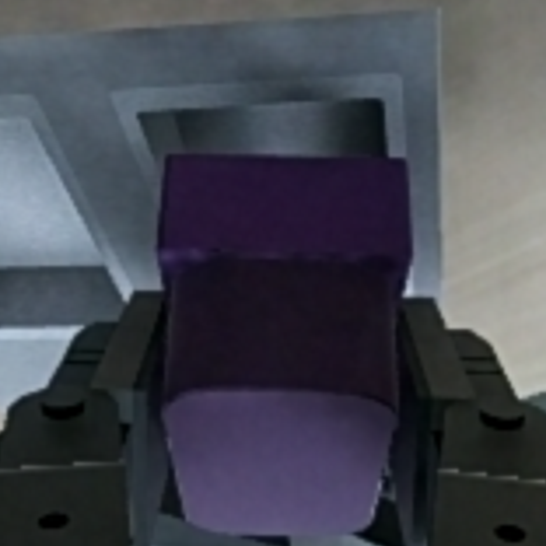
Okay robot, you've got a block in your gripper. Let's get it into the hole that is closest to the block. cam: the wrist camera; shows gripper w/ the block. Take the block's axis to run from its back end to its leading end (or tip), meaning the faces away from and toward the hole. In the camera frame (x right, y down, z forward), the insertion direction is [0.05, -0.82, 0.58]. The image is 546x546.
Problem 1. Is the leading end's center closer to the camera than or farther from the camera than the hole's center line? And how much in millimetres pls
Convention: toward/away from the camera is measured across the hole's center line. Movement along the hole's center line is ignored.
Closer, 1.5 mm
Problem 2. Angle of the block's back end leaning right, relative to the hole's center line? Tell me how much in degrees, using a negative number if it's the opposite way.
1
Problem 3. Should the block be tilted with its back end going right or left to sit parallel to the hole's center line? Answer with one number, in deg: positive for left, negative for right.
1
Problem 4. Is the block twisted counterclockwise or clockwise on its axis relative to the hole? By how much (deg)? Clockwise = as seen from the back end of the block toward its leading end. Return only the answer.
Clockwise, 8 degrees
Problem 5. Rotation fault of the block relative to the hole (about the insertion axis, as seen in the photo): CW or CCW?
CW
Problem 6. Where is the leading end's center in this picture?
(282, 269)
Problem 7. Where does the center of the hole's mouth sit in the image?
(286, 229)
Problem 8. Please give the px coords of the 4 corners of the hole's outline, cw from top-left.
(134, 111), (383, 97), (401, 319), (218, 323)
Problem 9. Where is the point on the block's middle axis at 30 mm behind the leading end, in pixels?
(278, 461)
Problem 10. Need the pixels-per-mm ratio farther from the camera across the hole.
3.3
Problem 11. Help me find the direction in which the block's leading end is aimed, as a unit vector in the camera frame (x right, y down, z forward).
[0.03, -0.82, 0.57]
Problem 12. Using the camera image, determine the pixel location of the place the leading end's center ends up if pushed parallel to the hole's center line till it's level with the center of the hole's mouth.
(284, 224)
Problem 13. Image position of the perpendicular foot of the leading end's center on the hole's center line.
(285, 274)
